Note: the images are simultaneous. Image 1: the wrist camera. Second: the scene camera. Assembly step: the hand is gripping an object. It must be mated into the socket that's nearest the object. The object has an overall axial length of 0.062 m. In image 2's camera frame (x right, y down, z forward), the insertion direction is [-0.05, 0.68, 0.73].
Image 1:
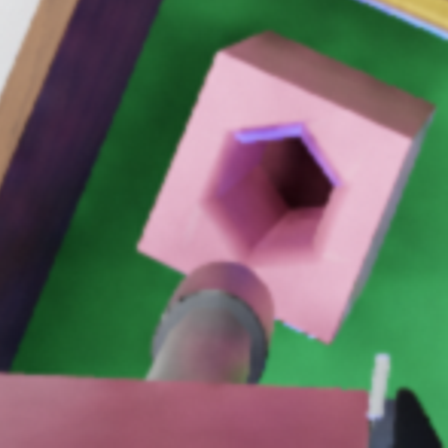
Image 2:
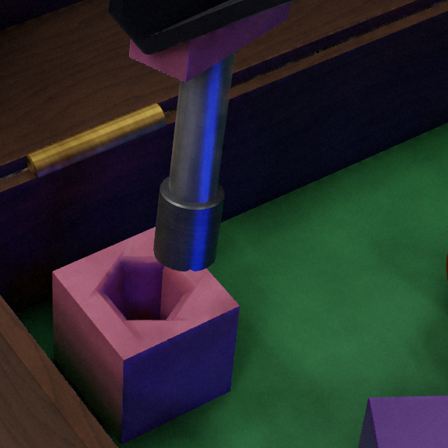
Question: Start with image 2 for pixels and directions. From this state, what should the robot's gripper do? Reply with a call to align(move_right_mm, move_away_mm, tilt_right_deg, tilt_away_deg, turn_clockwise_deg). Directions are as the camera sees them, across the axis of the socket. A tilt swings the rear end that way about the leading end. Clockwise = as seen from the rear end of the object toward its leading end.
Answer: align(-6.8, 6.2, -3, -10, 0)
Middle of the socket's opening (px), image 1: (272, 196)
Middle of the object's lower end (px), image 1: (222, 315)
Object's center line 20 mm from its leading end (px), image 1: (202, 369)
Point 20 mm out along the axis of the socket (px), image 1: (229, 237)
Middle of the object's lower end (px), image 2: (184, 253)
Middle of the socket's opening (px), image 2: (145, 288)
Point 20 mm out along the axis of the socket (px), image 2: (149, 213)
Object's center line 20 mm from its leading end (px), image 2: (195, 160)
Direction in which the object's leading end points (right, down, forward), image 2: [-0.10, 0.80, 0.60]
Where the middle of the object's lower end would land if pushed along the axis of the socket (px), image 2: (180, 314)
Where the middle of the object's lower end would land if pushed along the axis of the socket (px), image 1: (258, 273)
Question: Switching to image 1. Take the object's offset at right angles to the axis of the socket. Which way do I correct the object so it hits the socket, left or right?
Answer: right
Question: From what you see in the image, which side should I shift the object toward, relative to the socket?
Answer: The right
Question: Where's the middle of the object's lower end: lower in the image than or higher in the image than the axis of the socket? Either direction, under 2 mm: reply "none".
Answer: Lower
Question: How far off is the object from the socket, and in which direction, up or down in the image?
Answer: 9.0 mm down
